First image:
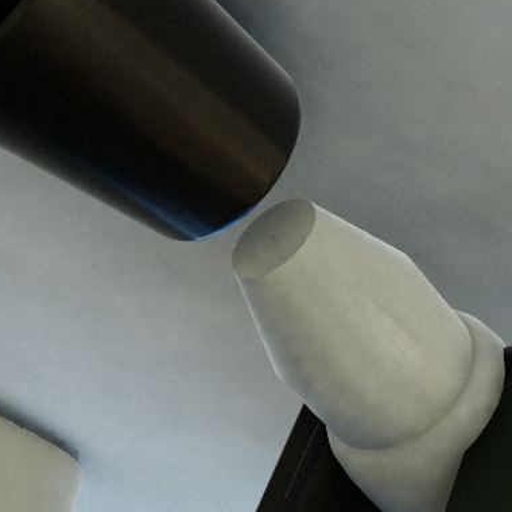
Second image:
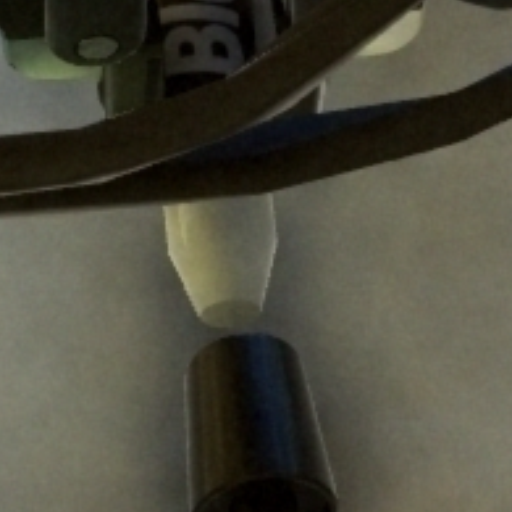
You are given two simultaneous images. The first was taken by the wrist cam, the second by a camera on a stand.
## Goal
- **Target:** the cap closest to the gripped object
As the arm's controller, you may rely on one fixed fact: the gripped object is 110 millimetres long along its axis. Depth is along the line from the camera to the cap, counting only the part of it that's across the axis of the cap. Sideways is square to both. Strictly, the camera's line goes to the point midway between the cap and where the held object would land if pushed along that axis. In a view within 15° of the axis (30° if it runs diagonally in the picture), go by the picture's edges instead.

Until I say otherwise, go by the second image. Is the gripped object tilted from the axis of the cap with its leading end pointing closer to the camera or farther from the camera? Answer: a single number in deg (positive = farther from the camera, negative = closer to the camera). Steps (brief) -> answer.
Leading end at [230, 314]
30 mm back along its center line: [208, 116]
If it were straight, that would be at [206, 145]
The difference has a component of 31.7 px closer to the camera
At about 5.04 px/mm, that's 31.7 / 5.04 = 6.3 mm
Its back end leans asin(6.3 / 30) = 12° that way, so its leading end points farther from the camera
So: 12
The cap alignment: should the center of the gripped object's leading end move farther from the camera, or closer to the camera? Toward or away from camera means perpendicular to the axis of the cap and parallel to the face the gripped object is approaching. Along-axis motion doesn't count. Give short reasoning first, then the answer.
The second image: leading end at [230, 314], cap at [243, 369]
The first image: leading end at [273, 237], cap at [225, 154]
Let g be the gap along the axis, d the offset away from the second image's camera, and s the offset to the right in the second image
s ≈ -0.6 mm
In the second image it looks 7.4 mm out along the axis: 0.79 g - 0.61 d = 7.4
In the first image it looks 2.9 mm across the axis (down is positive): -0.79 d + 0.61 s = 2.9
Solving: g = 6.2 mm, d = -4.1 mm
So: Farther
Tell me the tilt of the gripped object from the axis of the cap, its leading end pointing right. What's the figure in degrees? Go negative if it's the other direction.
-1
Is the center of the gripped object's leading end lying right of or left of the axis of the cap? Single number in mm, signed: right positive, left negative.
-0.6
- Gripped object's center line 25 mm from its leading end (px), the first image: [436, 418]
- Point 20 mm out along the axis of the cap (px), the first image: [380, 270]
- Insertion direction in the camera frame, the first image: [-0.61, -0.52, -0.60]
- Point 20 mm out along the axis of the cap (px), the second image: [226, 253]
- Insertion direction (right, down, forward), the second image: [0.13, 0.79, -0.60]
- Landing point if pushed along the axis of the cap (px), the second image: [235, 350]
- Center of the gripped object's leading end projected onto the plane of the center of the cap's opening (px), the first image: [219, 199]
